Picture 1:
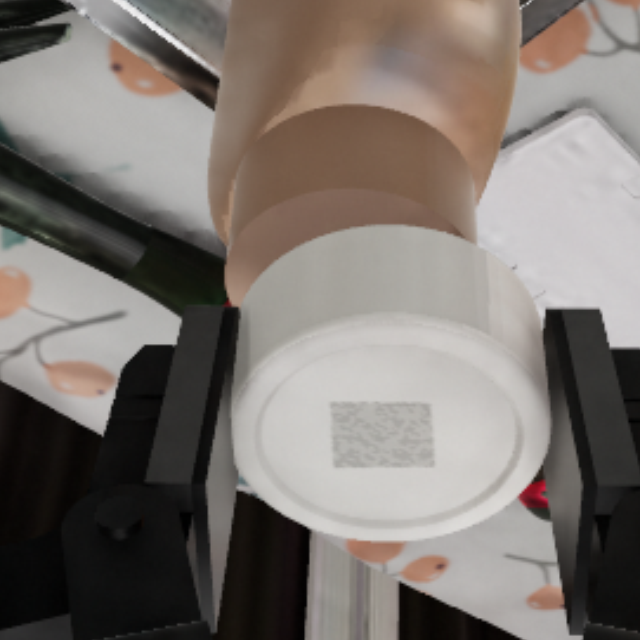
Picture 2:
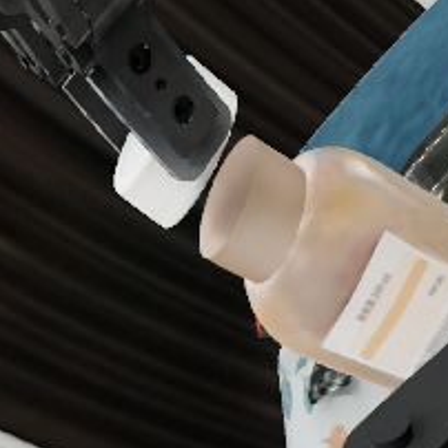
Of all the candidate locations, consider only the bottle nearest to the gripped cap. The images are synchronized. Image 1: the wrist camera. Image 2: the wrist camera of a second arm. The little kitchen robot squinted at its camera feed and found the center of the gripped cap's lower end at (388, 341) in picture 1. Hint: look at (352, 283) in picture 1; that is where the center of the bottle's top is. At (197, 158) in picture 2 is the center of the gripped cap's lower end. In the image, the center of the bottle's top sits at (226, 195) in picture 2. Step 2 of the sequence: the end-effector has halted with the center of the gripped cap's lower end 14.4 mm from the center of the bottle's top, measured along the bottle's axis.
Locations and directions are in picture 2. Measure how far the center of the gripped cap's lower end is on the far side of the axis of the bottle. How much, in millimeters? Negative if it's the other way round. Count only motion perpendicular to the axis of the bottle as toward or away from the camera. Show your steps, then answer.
Picture 2: leading end at (197, 158), bottle at (226, 195)
Picture 1: leading end at (388, 341), bottle at (352, 283)
Let g be the gap along the axis, d the offset away from picture 2's camera, and s the offset downward in picture 2
s ≈ -4.3 mm
In picture 2 it looks 12.2 mm out along the axis: 0.95 g + 0.31 d = 12.2
In picture 1 it looks 5.1 mm across the axis (right is positive): -1.0 d - 0.08 s = 5.1
Solving: g = 14.4 mm, d = -4.8 mm
=> -4.8
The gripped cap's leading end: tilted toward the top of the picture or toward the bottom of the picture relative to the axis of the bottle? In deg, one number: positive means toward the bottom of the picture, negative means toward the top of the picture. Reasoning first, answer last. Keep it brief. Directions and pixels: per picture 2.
Leading end at (197, 158)
10 mm back along its center line: (170, 137)
If it were straight, that would be at (169, 140)
The difference has a component of 3.0 px toward the top of the picture
At about 3.8 px/mm, that's 3.0 / 3.8 = 0.8 mm
Its rear end leans asin(0.8 / 10) = 5° that way, so its leading end points toward the bottom of the picture
=> 5
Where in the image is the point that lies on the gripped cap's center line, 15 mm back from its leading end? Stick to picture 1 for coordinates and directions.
(388, 424)
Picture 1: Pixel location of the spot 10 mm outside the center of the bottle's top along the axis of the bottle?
(350, 335)
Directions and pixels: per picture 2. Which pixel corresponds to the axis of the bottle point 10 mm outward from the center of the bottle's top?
(199, 178)
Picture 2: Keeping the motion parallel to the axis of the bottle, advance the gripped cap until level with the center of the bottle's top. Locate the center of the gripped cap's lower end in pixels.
(237, 183)
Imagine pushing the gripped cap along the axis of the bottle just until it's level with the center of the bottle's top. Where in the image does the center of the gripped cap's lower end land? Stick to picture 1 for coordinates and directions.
(388, 265)
